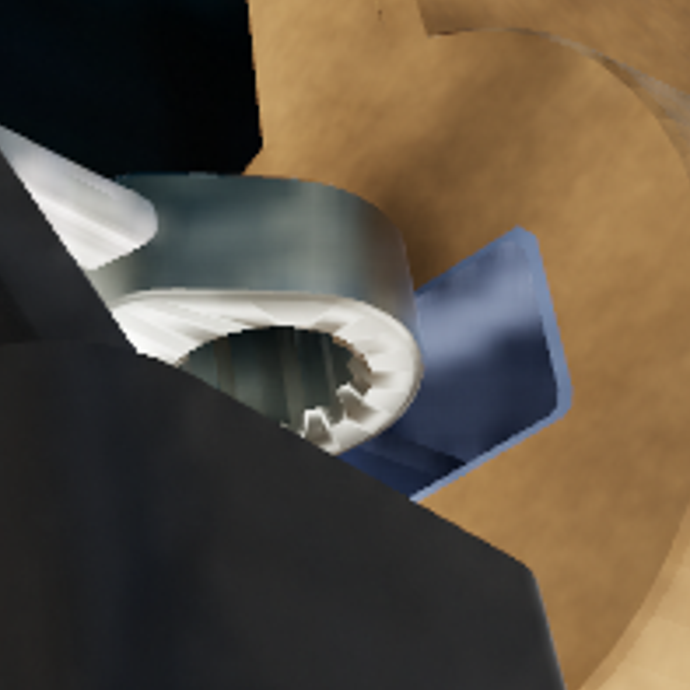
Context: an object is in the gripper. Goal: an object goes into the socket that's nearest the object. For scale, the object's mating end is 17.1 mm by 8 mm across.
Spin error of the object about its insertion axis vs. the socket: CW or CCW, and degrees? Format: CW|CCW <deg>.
CCW 2

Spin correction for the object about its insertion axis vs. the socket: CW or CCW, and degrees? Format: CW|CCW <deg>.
CW 2

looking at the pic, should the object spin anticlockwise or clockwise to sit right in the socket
clockwise

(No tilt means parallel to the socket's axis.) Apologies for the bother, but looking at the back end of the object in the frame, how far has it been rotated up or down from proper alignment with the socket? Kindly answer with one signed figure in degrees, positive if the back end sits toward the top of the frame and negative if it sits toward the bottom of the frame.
+3°

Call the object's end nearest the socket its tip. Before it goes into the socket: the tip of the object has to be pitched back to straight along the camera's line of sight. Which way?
Away from the lens

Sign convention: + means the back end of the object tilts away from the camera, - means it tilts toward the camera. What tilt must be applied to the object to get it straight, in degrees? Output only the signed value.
-3

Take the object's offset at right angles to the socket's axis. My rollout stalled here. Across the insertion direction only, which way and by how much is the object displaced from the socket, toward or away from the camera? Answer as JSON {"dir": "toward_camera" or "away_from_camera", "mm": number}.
{"dir": "away_from_camera", "mm": 2}

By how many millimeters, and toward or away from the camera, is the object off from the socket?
2 mm away from the camera.

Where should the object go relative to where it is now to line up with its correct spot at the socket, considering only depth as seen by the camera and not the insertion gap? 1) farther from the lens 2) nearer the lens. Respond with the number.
2
